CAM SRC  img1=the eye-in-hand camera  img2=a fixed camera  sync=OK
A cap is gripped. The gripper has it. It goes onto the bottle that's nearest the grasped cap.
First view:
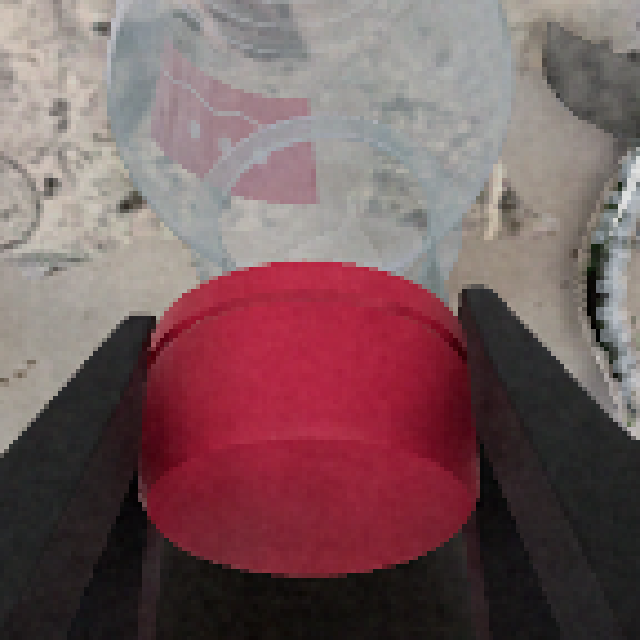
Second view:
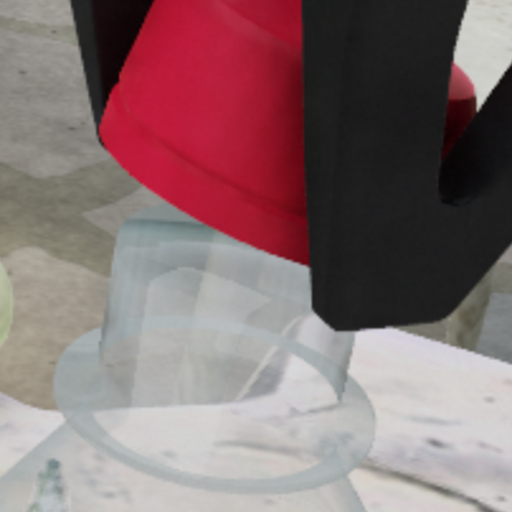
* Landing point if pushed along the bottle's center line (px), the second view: (237, 274)

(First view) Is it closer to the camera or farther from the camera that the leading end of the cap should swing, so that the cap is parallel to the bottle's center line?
Farther

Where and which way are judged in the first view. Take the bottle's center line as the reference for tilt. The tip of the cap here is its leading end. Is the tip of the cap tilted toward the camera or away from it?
toward

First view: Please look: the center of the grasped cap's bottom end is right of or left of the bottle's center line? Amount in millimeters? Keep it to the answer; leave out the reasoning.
Left, 3.0 mm

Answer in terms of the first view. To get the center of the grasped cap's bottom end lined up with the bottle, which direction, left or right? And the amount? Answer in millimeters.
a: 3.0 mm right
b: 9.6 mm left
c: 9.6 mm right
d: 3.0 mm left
a
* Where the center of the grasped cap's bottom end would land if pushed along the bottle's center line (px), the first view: (305, 303)

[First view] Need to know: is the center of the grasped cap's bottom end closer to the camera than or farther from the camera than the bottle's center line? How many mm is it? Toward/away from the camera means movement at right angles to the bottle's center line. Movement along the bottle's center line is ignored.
Closer, 2.9 mm

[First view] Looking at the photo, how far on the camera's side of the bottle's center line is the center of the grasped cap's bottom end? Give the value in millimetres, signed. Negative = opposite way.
2.9
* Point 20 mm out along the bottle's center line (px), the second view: (278, 67)
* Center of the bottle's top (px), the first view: (335, 322)
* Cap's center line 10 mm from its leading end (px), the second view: (296, 98)
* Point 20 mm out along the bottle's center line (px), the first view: (349, 453)

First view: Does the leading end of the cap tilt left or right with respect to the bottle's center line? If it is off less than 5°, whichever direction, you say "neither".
neither

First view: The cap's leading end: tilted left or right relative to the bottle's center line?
Right
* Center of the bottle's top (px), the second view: (242, 256)
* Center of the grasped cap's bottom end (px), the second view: (253, 191)
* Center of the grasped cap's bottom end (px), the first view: (309, 358)
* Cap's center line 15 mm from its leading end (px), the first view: (308, 490)
